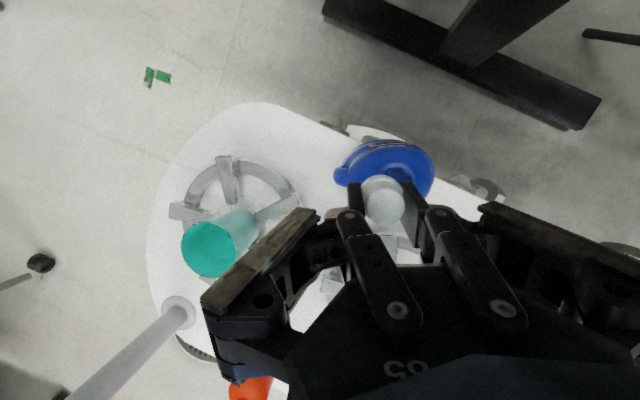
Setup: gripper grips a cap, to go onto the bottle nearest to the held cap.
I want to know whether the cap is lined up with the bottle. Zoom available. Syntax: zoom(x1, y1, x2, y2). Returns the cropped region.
zoom(330, 130, 450, 250)
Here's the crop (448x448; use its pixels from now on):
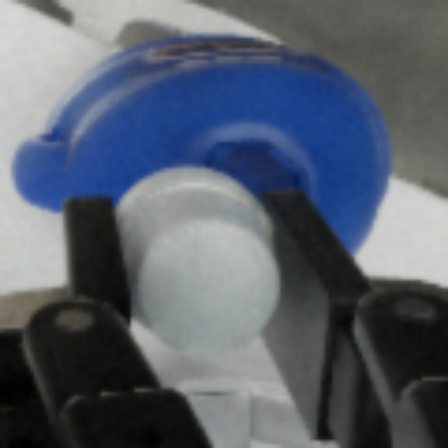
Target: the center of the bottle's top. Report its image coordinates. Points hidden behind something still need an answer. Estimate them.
(250, 202)
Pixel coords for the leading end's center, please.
(184, 245)
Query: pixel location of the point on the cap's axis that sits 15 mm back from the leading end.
(198, 272)
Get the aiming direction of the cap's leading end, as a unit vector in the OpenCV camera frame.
[0.06, -0.26, 0.96]
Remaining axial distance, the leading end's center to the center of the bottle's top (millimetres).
Unclear from nearly end-on: probably 0 to 17 mm. A side view would settle it.
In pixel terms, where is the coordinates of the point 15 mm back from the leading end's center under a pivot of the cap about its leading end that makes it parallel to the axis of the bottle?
(190, 265)
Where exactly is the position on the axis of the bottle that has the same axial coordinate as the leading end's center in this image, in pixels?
(257, 210)
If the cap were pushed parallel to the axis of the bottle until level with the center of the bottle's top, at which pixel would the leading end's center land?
(182, 235)
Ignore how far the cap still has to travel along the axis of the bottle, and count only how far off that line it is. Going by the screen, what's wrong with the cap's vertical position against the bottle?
It's low
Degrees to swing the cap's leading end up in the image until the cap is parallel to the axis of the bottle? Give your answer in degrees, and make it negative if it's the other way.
-4
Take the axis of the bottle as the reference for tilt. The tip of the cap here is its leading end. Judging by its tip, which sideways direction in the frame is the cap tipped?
Left
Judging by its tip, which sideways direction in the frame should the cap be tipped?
Right
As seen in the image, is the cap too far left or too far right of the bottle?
Too far left
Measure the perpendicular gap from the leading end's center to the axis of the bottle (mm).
12.0
